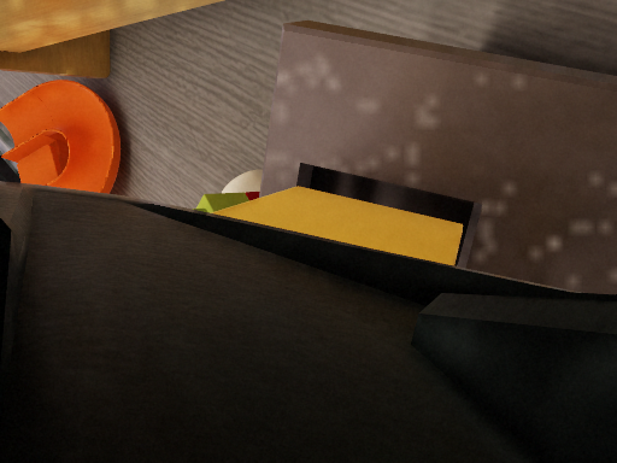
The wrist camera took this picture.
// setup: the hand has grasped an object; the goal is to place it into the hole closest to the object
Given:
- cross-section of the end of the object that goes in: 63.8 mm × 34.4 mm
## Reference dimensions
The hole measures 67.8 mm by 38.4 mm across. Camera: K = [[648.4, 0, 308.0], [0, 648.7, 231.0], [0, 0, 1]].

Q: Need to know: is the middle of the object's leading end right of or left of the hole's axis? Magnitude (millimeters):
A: Left, 1 mm
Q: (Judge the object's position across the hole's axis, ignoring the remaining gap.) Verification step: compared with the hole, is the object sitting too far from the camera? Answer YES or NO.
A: YES
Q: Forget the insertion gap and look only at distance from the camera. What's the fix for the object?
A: Move it toward the camera.
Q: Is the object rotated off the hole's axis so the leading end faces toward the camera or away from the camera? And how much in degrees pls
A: Away, 9 degrees
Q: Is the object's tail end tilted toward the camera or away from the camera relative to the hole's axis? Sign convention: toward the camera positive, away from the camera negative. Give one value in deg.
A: 9
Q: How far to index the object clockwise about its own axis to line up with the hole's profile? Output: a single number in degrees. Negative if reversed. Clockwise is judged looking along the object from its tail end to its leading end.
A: 1
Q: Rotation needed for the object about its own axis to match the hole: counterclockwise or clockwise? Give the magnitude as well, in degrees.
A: Clockwise, 1 degree
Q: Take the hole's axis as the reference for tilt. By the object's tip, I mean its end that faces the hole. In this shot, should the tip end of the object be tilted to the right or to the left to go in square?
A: It should be tilted to the left.
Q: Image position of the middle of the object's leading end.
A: [349, 350]
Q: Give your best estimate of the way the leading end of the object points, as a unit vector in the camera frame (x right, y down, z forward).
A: [0.27, -0.15, 0.95]
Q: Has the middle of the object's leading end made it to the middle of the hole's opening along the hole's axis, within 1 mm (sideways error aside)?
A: No
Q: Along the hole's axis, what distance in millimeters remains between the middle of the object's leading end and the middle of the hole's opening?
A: 11 mm
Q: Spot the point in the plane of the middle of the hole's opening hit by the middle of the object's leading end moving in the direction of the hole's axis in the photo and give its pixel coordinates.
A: [356, 327]
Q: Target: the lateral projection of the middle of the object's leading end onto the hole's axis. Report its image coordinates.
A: [352, 348]
